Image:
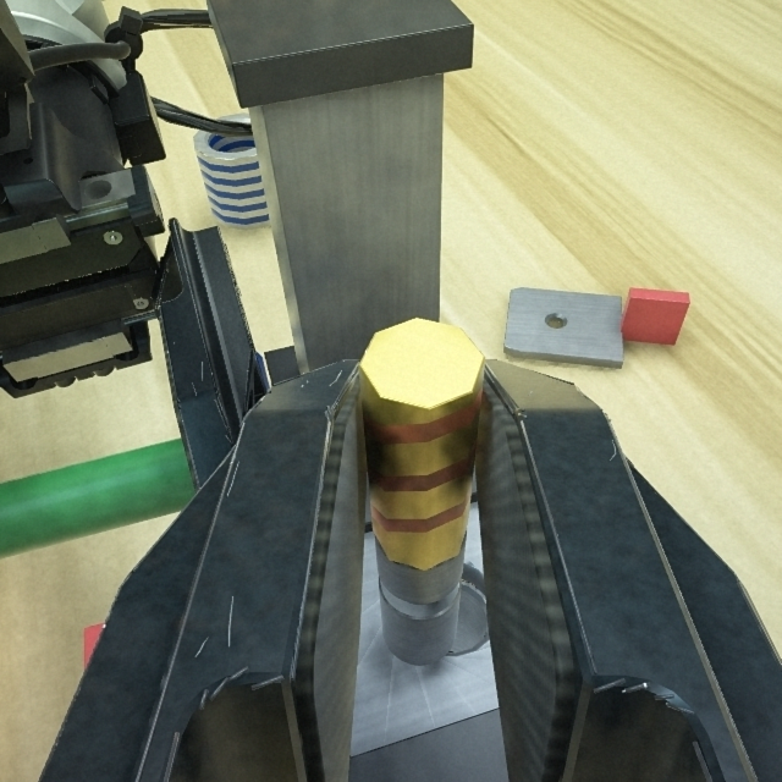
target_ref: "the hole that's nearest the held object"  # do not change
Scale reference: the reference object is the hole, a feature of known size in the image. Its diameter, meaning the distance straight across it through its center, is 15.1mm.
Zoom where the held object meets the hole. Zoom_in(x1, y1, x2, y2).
zoom_in(280, 442, 620, 782)
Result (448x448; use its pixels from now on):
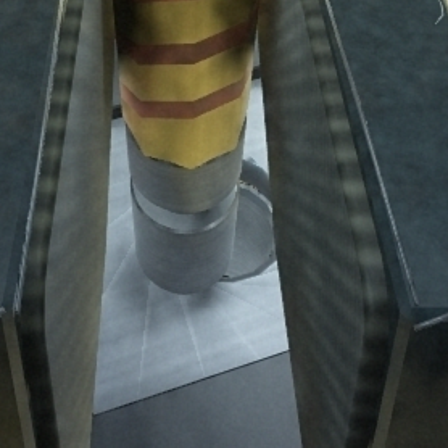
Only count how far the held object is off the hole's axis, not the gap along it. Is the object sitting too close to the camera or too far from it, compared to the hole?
Too close
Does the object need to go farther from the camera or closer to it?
Farther from the camera, by 6.1 mm.
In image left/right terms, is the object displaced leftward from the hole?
Yes
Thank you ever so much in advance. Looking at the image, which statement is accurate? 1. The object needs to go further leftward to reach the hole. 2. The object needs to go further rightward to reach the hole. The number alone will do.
2
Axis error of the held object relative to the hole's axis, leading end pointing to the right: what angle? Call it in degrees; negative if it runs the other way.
-0.7
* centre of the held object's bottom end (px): (183, 254)
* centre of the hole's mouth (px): (223, 216)
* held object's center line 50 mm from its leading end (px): (186, 19)
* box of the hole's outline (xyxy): [161, 160, 285, 278]
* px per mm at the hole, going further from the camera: 7.3
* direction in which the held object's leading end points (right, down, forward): [0.03, 0.66, 0.75]
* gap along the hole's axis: 1.7 mm
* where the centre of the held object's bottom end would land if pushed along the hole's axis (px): (184, 260)
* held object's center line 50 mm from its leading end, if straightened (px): (179, 17)
